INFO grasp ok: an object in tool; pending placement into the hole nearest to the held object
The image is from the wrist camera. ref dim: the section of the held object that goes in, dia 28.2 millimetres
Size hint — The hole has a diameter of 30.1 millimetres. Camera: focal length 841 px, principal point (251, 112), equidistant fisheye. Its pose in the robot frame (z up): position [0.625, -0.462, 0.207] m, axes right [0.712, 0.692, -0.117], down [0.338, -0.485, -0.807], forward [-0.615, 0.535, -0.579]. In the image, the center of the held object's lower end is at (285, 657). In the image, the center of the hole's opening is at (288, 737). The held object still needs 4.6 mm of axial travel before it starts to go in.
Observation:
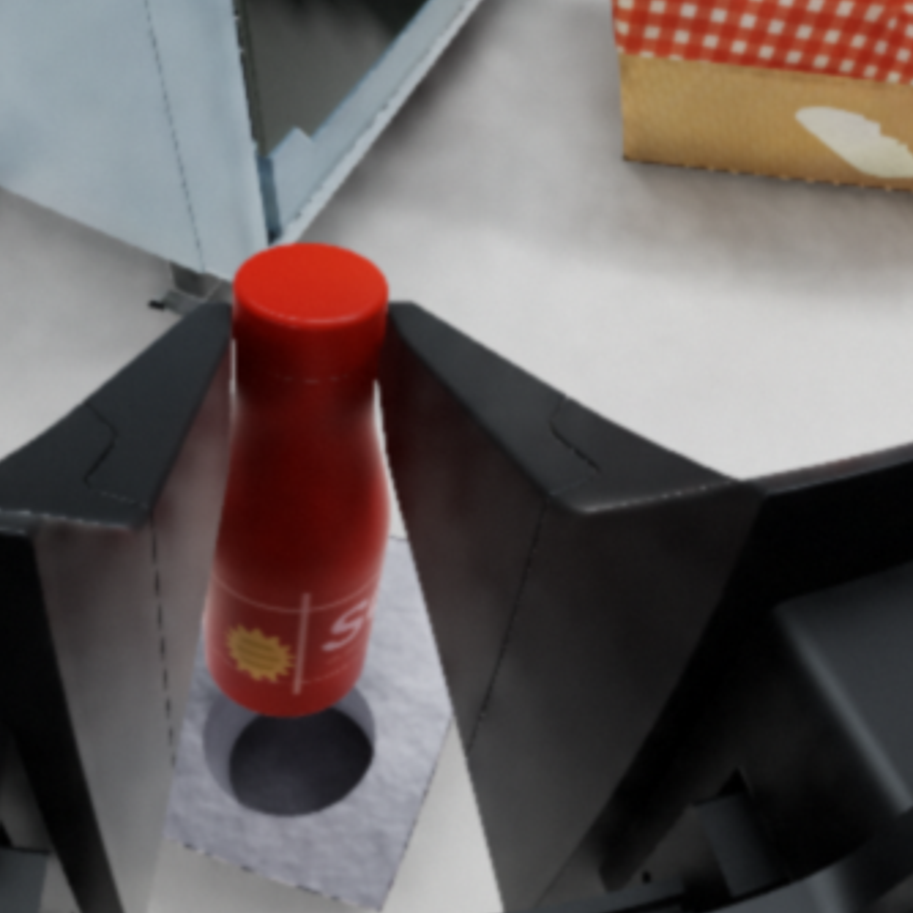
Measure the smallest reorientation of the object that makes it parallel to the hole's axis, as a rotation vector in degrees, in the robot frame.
[16, 5, 0]

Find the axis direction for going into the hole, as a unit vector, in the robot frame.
[0.00, 0.00, -1.00]

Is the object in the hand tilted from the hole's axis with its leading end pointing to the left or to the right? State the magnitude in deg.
7° left

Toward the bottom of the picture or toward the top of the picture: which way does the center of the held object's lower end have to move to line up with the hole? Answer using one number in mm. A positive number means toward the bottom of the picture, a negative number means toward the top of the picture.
14.6

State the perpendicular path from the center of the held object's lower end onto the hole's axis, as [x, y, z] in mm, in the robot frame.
[10.2, -10.5, 0.0]

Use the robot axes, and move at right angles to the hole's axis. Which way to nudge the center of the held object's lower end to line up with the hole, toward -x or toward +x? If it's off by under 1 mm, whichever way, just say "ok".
+x

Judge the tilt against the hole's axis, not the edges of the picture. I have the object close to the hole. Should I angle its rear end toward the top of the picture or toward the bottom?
Bottom
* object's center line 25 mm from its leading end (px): (291, 574)
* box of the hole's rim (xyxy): [203, 661, 376, 816]
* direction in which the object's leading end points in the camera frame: [-0.02, 0.94, 0.34]
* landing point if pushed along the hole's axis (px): (287, 663)
